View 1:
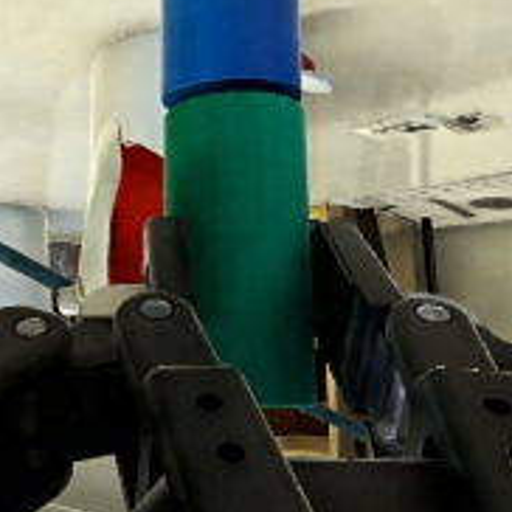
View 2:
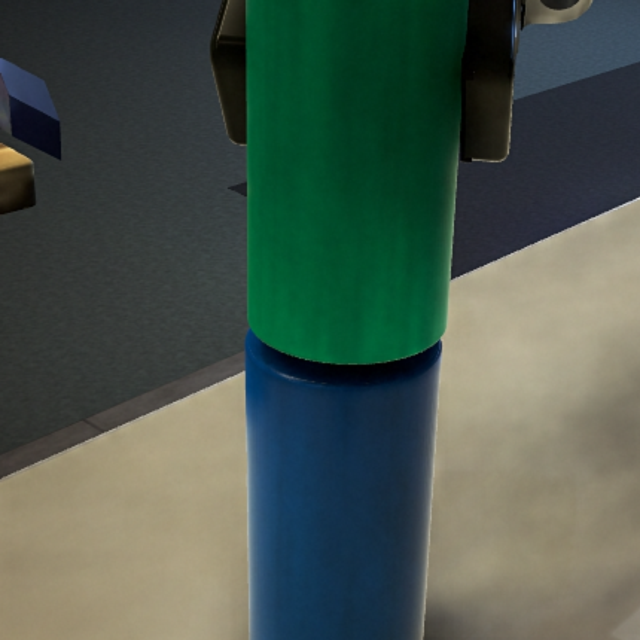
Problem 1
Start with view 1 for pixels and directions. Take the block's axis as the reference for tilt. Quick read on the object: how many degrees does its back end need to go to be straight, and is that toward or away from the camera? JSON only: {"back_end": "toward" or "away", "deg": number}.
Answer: {"back_end": "away", "deg": 3.0}

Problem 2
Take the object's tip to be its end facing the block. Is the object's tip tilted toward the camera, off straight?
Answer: No.
